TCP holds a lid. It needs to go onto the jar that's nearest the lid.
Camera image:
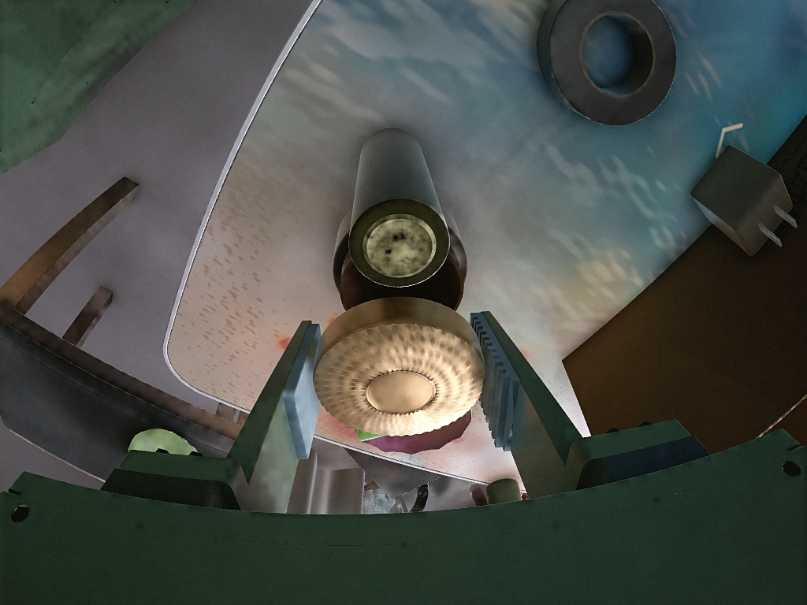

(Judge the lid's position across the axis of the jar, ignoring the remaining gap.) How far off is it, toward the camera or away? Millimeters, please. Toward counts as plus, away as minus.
-8.1 mm
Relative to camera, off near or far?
Far
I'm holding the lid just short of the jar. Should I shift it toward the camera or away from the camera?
I should shift it toward the camera.
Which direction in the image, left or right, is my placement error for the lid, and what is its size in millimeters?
Left, 3.1 mm
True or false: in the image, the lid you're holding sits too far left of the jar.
True
